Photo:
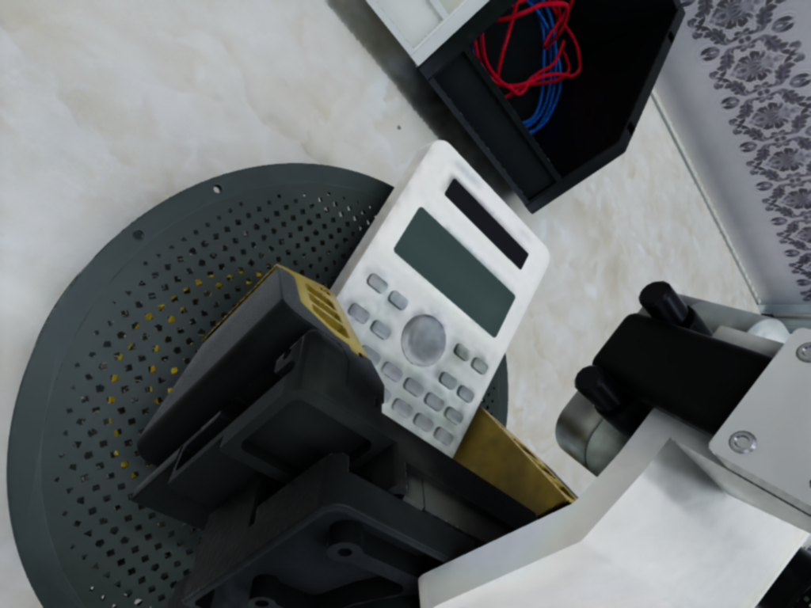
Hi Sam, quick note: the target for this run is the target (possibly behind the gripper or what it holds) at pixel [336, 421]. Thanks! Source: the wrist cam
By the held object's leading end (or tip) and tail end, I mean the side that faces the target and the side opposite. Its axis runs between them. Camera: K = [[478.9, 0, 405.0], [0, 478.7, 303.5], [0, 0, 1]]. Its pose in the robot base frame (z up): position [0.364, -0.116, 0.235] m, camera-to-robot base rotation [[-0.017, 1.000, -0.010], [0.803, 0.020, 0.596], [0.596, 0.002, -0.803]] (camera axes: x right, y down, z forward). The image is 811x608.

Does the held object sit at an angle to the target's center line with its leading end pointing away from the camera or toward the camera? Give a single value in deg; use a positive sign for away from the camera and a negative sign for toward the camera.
5
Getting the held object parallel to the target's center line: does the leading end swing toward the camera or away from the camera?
Toward
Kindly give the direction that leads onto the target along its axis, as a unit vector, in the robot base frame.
[0.00, 0.00, -1.00]
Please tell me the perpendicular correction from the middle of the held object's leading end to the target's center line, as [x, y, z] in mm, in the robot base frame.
[25.6, -19.6, 0.0]
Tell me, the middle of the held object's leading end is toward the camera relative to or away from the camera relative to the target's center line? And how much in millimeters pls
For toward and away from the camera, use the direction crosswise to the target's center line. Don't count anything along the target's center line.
Away, 11.0 mm
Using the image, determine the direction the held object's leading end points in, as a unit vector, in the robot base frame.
[0.03, 0.09, -1.00]
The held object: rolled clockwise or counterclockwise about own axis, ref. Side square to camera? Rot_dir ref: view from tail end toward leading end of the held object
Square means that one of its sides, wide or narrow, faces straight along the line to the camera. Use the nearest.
Clockwise
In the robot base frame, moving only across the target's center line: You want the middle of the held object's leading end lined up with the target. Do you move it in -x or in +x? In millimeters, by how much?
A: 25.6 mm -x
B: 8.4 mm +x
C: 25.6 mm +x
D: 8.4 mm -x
C
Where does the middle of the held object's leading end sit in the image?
[397, 356]
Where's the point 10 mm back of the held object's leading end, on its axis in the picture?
[410, 358]
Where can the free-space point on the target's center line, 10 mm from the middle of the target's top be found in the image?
[349, 426]
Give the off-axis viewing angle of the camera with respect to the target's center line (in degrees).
31°
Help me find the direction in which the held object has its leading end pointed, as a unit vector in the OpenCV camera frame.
[-0.52, 0.02, 0.85]
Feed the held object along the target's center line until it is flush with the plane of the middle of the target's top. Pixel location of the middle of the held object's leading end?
[379, 353]
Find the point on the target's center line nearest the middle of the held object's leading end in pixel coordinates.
[353, 427]
